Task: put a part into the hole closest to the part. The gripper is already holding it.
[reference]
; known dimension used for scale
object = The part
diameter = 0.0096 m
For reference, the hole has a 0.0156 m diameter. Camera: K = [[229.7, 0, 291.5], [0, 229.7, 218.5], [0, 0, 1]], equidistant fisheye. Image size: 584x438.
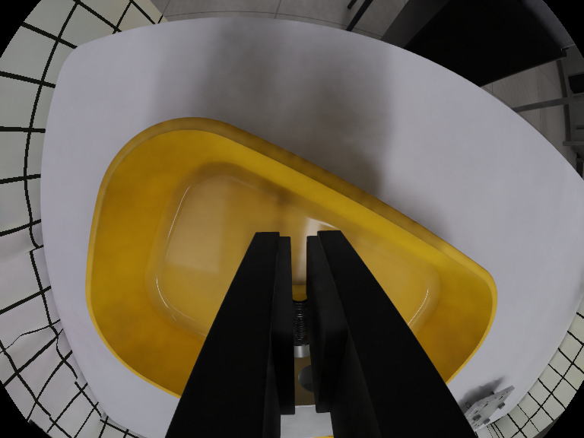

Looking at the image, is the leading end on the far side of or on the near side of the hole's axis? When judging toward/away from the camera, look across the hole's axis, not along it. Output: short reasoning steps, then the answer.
Leading end at [299, 349], hole at [318, 377]
Gap along the axis ≈ 18.5 mm
Pushed straight in, it lands at [298, 382]
Its miss has a component of 5.8 px to the near side
Scale that way ≈ 1.89 px/mm
Offset = 5.8 / 1.89 = 3.1 mm
Final answer: Near side
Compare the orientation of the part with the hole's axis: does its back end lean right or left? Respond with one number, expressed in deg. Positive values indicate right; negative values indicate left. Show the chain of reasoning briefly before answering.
Leading end at [299, 349]
20 mm back along its center line: [299, 299]
If it were straight, that would be at [301, 299]
The difference has a component of 1.8 px left
At about 3.44 px/mm, that's 1.8 / 3.44 = 0.5 mm
Its back end leans asin(0.5 / 20) = 1° that way, so its leading end points right
Final answer: -1
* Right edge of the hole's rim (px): [338, 377]
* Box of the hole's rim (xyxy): [298, 363, 338, 392]
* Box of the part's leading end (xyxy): [285, 340, 314, 358]
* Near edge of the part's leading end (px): [298, 358]
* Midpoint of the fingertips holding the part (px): [298, 277]
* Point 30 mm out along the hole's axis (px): [324, 318]
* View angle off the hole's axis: 40°
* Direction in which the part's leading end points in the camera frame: [0.02, 0.98, 0.18]
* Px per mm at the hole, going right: 2.6
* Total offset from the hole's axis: 8.1 mm
